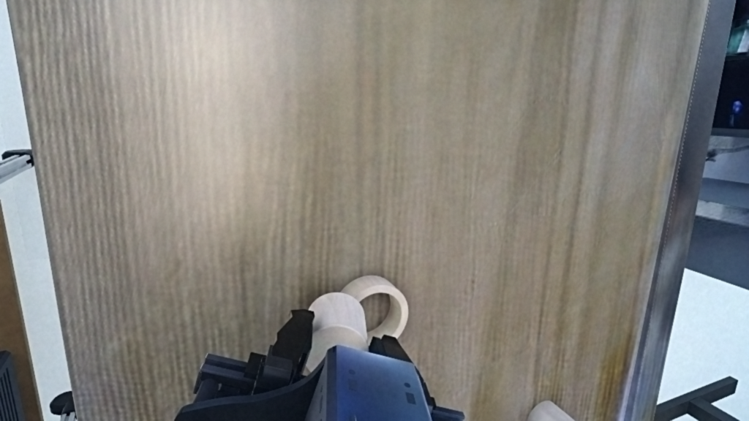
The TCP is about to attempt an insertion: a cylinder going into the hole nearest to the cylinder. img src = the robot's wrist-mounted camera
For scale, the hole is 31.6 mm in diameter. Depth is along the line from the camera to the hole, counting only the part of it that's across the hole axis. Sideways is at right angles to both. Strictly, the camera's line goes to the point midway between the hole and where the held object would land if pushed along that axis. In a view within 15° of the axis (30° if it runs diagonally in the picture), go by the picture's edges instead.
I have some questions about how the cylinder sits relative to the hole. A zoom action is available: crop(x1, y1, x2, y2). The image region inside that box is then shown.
crop(150, 90, 420, 360)
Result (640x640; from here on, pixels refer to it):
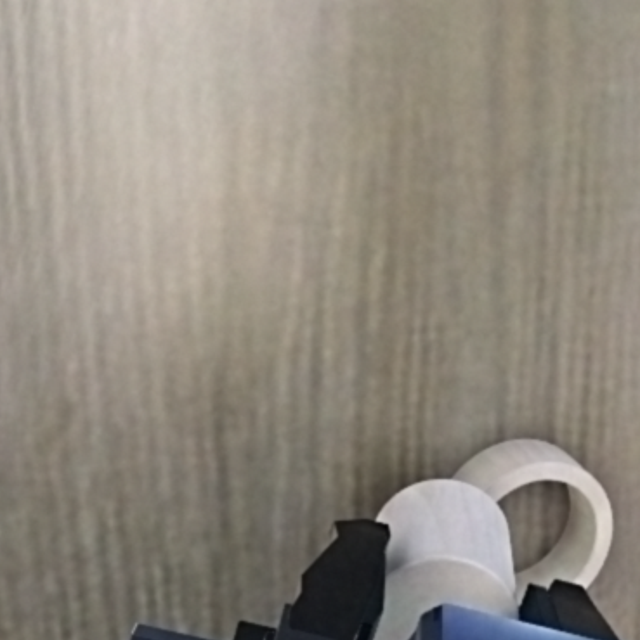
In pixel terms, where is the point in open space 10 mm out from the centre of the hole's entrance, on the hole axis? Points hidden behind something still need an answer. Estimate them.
(554, 564)
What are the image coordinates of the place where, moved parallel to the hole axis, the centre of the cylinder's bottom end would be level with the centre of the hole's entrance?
(425, 519)
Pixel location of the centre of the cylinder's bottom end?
(440, 540)
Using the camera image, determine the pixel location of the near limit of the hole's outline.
(500, 499)
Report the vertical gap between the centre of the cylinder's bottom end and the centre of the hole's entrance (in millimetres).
10
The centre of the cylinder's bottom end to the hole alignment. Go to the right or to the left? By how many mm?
16 mm right
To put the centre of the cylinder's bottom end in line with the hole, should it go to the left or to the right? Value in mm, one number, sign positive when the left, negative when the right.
-16
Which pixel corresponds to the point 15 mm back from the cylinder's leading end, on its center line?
(440, 579)
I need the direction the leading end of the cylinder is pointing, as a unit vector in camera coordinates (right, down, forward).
[-0.09, -0.29, 0.95]
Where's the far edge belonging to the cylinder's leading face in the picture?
(477, 588)
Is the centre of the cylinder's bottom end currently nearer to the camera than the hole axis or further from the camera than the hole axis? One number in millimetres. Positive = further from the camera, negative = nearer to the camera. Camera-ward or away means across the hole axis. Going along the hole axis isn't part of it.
-25
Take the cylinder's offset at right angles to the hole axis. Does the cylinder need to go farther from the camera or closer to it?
Farther from the camera, by 25 mm.
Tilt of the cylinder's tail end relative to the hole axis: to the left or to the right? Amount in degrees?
16.9 deg left
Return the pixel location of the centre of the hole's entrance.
(536, 544)
